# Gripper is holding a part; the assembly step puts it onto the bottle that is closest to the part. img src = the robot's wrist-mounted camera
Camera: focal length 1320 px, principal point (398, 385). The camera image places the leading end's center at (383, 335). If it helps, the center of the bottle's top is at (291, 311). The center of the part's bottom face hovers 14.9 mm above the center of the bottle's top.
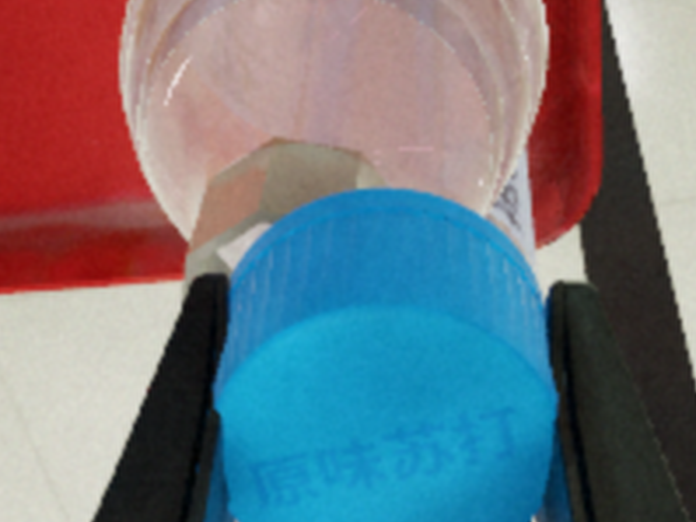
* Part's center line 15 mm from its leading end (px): (384, 428)
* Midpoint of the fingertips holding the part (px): (383, 323)
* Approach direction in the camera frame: [0.03, -0.61, 0.79]
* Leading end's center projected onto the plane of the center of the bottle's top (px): (389, 252)
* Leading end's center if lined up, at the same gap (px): (277, 396)

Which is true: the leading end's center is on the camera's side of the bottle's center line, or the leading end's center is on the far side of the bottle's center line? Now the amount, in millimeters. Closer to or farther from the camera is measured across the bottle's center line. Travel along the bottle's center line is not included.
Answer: Camera's side, 9.1 mm

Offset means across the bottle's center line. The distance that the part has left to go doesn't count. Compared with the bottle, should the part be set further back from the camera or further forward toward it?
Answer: Further back

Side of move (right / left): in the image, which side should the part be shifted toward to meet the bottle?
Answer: Left

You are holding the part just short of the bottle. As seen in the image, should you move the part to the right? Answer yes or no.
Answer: No

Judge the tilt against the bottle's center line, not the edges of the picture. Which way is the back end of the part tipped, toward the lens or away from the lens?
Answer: Toward the lens

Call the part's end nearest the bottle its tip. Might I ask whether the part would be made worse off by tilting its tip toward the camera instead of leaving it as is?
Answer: No

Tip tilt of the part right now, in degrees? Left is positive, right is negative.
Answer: +3°

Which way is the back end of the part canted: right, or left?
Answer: It's canted right.
